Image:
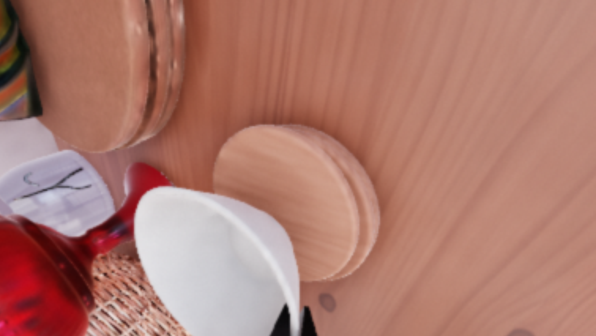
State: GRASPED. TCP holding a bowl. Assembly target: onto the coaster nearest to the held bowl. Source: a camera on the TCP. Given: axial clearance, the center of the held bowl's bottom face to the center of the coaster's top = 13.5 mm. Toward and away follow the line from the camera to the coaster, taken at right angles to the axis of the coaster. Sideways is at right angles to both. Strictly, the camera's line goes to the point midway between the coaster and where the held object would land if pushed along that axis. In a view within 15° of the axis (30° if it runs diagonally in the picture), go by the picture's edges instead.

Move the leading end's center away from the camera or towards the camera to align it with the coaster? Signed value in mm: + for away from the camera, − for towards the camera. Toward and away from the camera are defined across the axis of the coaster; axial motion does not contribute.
-8.6

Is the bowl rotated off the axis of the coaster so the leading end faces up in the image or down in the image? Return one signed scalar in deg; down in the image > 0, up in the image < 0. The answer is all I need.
2

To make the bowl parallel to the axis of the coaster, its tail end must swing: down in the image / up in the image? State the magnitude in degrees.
Down, 2 degrees

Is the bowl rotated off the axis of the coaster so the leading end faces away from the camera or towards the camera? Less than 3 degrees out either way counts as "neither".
Away

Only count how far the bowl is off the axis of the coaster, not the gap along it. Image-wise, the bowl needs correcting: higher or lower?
Higher

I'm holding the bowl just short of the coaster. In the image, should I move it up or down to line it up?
up

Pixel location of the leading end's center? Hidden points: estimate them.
(260, 244)

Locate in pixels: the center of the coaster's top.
(275, 214)

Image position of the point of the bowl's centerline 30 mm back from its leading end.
(219, 277)

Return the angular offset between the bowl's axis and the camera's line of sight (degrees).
49 degrees

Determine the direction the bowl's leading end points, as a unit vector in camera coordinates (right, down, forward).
[0.51, -0.44, 0.74]

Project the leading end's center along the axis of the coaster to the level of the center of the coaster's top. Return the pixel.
(275, 230)

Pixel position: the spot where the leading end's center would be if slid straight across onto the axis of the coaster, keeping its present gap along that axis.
(259, 227)

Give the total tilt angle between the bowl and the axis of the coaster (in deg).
5 degrees
